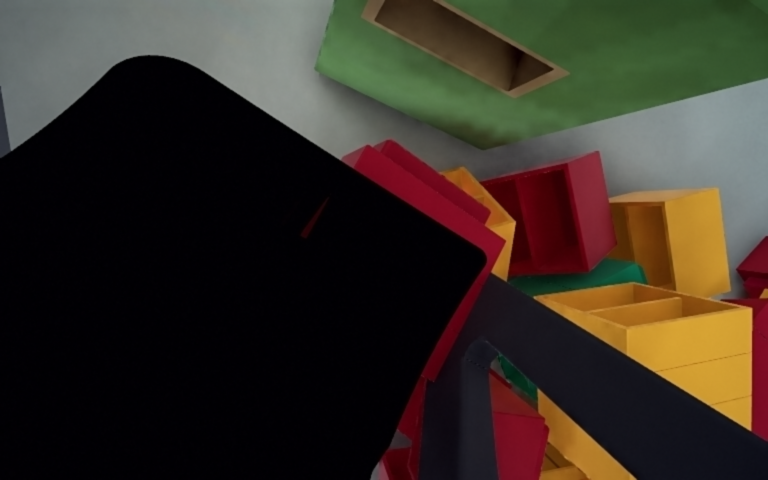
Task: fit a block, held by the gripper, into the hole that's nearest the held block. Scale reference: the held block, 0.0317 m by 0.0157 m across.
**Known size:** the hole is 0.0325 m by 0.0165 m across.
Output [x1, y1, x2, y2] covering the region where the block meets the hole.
[240, 0, 610, 370]
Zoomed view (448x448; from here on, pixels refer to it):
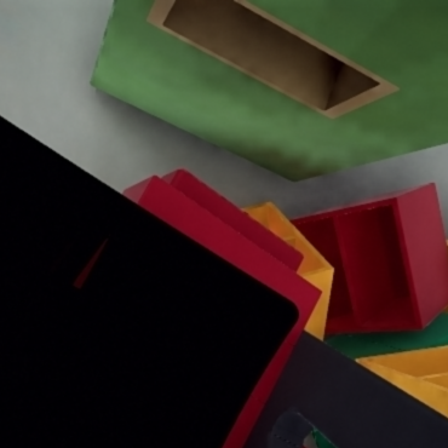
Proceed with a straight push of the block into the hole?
Not yet. Swing the block's back end 7.9 degrees right and 7.0 degrees farther from the camera, pivoting on its leading end. Twist it 4.9 degrees counterclockwise, as seen from its back end. Move the block 4.5 mm left. Then guide it straight in.
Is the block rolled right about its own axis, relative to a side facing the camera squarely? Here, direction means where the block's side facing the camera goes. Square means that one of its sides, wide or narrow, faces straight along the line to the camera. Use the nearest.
Yes
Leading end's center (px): [234, 215]
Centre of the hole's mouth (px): [266, 53]
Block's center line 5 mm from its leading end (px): [219, 242]
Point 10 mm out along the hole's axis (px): [244, 111]
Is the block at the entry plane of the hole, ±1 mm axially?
No
